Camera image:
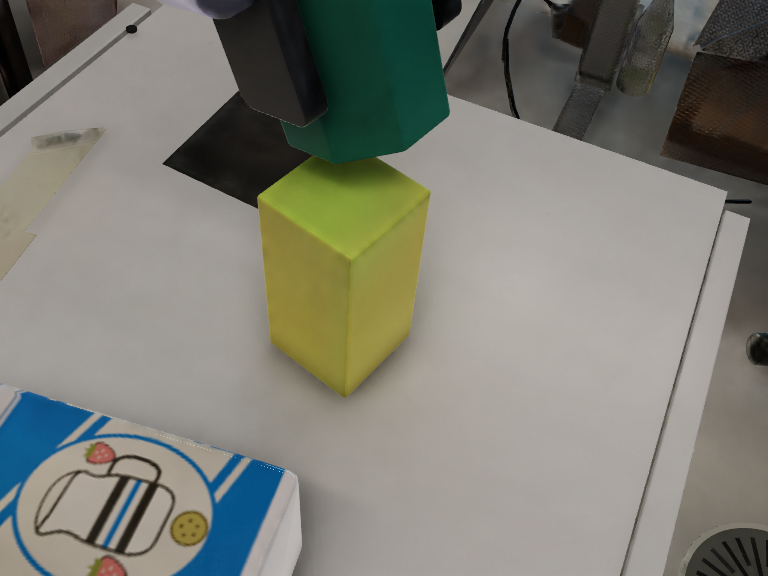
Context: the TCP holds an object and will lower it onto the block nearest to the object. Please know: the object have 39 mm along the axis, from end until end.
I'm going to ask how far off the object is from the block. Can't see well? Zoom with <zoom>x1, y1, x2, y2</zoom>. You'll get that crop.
<zoom>240, 0, 610, 370</zoom>
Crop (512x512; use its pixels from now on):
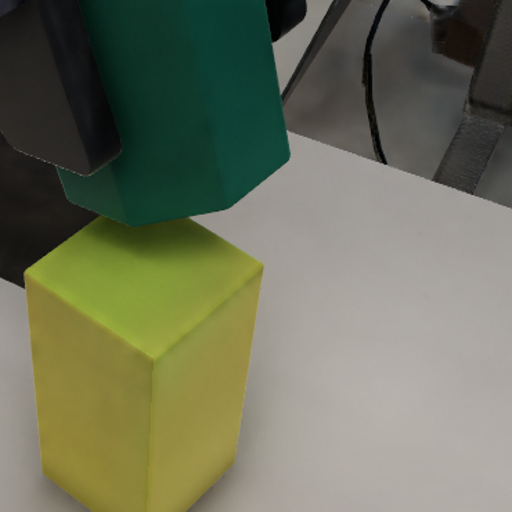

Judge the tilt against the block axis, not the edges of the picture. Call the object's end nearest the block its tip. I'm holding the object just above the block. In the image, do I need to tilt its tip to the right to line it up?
No

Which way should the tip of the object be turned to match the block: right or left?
Left

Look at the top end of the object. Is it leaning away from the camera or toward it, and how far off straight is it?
Away from the camera, 6 degrees

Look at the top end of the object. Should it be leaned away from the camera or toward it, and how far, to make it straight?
Toward the camera, 6 degrees

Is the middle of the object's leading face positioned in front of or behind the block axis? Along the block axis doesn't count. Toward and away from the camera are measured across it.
Behind

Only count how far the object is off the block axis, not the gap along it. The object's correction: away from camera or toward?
Toward the camera.

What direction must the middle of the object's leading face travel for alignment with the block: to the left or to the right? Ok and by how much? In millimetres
4.3 mm left

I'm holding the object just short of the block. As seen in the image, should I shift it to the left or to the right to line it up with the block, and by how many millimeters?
To the left, 4.3 mm

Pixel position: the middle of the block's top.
(145, 266)

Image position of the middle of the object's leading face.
(176, 157)

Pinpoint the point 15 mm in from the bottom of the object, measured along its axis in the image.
(156, 77)

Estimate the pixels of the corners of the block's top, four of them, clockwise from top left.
(19, 270), (138, 183), (268, 262), (153, 361)

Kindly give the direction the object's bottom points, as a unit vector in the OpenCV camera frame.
[0.20, 0.69, 0.69]

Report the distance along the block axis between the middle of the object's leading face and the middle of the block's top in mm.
10.9 mm

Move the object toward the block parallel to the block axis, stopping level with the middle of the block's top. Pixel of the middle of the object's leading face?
(173, 205)

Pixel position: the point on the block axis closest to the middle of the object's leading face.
(147, 217)
